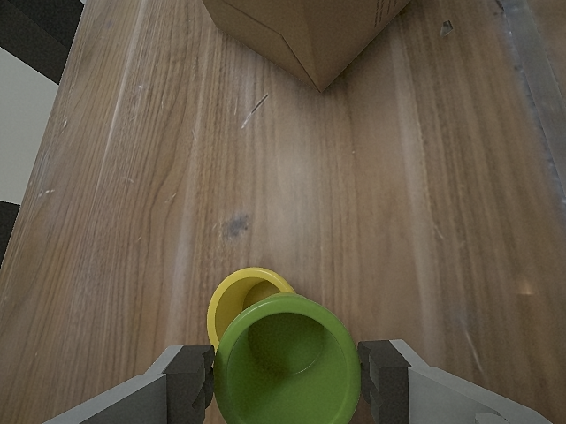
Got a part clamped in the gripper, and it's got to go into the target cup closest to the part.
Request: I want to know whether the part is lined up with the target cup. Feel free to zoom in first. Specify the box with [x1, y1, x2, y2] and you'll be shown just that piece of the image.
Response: [200, 164, 460, 424]
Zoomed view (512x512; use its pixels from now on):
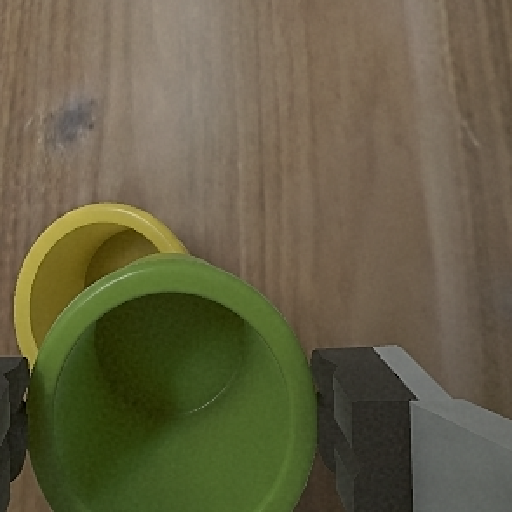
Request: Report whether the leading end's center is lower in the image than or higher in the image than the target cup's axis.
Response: lower
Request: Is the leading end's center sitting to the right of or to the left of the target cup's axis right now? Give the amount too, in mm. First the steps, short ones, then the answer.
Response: Leading end at (170, 332), target cup at (100, 305)
Gap along the axis ≈ 5.9 mm
Pushed straight in, it lands at (175, 327)
Its miss has a component of 75.2 px to the right
Scale that way ≈ 3.55 px/mm
Offset = 75.2 / 3.55 = 21.2 mm
Answer: right, 21.2 mm
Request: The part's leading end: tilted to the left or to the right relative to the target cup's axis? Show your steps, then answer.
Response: Leading end at (170, 332)
30 mm back along its center line: (171, 397)
If it were straight, that would be at (131, 369)
The difference has a component of 38.0 px to the right
At about 5.15 px/mm, that's 38.0 / 5.15 = 7.4 mm
Its back end leans asin(7.4 / 30) = 14° that way, so its leading end points to the left
Answer: left
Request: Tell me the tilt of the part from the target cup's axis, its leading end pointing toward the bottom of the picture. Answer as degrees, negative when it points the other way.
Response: -9
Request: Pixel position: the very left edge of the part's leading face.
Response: (91, 335)
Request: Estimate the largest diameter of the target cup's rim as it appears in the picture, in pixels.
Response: 176 px
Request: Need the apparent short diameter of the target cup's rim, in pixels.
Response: 150 px
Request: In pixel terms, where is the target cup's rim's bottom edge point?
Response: (97, 398)
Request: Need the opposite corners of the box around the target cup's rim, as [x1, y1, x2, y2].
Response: [27, 221, 179, 397]
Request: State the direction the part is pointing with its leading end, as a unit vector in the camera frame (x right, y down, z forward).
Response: [0.01, 0.11, 0.99]
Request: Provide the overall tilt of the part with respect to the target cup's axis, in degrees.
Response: 17°
